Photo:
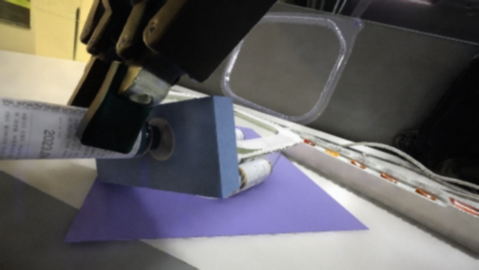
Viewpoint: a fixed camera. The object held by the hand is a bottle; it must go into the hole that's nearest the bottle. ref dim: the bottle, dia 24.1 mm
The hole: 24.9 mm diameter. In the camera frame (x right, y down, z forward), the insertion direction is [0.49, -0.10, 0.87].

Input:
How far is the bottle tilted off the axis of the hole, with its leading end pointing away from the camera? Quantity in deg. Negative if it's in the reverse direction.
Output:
-7
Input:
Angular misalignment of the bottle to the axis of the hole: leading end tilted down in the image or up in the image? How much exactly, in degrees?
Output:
down, 10°
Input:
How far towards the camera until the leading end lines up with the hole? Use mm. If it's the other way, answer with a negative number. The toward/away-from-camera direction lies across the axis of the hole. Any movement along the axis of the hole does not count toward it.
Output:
1.4
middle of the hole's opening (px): (159,139)
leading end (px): (153,137)
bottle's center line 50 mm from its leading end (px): (43,130)
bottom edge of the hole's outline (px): (162,158)
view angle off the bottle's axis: 60°
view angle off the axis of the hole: 51°
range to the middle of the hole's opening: 13.9 cm
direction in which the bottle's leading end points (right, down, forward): [0.60, 0.07, 0.80]
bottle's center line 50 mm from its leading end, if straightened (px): (48,151)
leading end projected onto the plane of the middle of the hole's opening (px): (157,137)
